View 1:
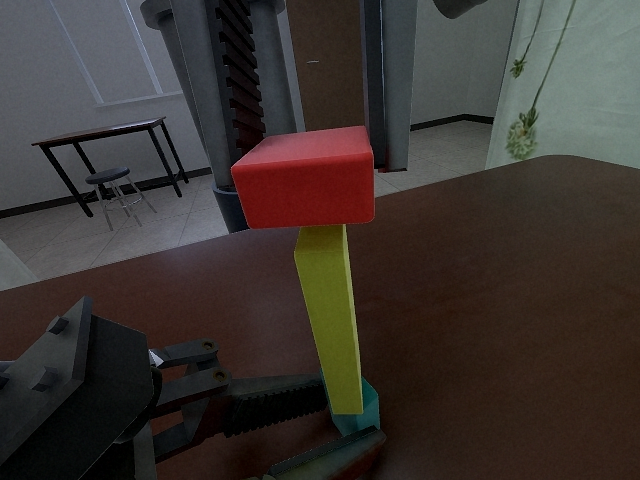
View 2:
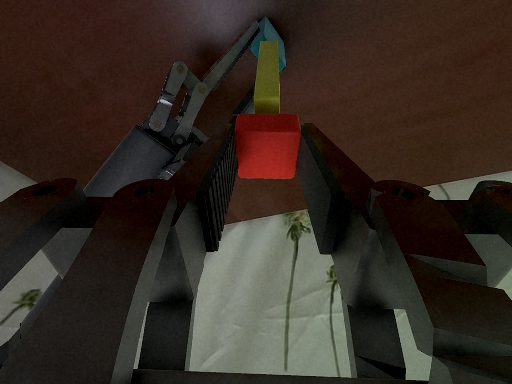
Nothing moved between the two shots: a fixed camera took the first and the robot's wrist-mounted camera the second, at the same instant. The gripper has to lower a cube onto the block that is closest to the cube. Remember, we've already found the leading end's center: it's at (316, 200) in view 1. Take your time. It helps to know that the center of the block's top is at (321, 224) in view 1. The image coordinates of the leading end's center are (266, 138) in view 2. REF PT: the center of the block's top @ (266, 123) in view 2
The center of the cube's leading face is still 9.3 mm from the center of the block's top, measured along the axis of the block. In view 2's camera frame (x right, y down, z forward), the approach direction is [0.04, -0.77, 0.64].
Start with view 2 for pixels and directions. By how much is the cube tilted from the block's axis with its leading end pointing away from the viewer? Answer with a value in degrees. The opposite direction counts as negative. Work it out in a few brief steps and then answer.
If it were straight, the cube would be seen about 36° from end-on
It's seen about 36° from end-on
Its tail end leans 36 - 36 = 0°
=> 0
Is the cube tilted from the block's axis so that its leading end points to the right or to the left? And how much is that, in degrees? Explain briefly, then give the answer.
Leading end at (266, 138)
10 mm back along its center line: (266, 151)
If it were straight, that would be at (266, 151)
The difference has a component of 0.2 px to the right
At about 2.02 px/mm, that's 0.2 / 2.02 = 0.1 mm
Its tail end leans asin(0.1 / 10) = 1° that way, so its leading end points to the left
=> Left, 1 deg
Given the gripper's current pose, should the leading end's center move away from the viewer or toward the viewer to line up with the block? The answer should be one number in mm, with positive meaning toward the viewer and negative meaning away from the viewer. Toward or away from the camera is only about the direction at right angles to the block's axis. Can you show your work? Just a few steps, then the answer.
View 2: leading end at (266, 138), block at (266, 123)
View 1: leading end at (316, 200), block at (321, 224)
Let g be the gap along the axis, d the offset away from view 2's camera, and s the offset to the right in view 2
s ≈ 0.1 mm
In view 2 it looks 7.8 mm out along the axis: 0.54 g + 0.84 d = 7.8
In view 1 it looks 6.6 mm out along the axis: 0.88 g - 0.48 d - 0.08 s = 6.6
Solving: g = 9.3 mm, d = 3.3 mm
=> 3.3
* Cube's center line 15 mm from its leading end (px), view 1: (307, 143)
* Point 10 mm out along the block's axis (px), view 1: (316, 193)
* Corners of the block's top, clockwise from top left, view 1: (304, 205), (343, 202), (343, 249), (292, 252)
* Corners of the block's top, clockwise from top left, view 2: (253, 98), (280, 97), (278, 144), (255, 144)
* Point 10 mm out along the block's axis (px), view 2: (266, 134)
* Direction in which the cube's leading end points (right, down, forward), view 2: [0.03, -0.77, 0.64]
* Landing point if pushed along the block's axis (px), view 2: (267, 128)
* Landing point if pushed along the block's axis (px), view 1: (320, 229)
